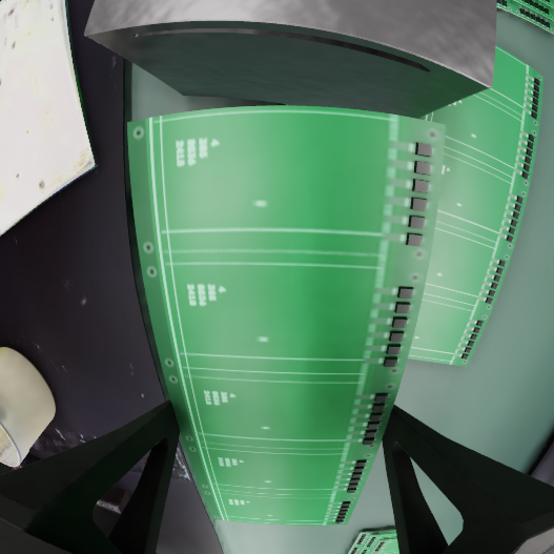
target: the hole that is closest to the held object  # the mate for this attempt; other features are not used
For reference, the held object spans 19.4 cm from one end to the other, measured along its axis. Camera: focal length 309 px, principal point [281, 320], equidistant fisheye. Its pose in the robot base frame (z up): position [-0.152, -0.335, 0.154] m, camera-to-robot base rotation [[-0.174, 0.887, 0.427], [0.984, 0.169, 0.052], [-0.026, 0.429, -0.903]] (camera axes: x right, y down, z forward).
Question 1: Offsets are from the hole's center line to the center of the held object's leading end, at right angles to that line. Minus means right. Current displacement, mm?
-5.2 mm

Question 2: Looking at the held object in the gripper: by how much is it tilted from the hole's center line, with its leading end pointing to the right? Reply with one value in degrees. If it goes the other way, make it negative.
-10

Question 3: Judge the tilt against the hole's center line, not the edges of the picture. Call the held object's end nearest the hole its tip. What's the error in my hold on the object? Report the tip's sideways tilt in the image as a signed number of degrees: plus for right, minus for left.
-10°

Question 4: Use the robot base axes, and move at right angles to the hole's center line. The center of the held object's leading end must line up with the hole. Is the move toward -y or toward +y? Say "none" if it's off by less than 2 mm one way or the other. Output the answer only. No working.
-y

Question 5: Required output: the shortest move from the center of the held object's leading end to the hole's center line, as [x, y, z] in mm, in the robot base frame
[0.0, -5.7, -4.3]

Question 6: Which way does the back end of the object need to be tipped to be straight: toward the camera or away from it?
The back end needs to be tipped toward the camera.

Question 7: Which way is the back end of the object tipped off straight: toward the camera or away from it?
The back end is tipped away from the camera.

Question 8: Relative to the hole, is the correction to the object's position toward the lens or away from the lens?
Away from the lens

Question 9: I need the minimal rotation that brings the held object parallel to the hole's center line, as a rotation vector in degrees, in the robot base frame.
[0, -4, -9]
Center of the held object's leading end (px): [283, 106]
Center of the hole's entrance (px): [277, 34]
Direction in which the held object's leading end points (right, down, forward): [0.01, -0.87, -0.49]
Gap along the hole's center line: 22.0 mm
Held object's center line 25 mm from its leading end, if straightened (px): [265, 205]
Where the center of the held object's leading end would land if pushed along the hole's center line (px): [299, 30]
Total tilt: 10 degrees
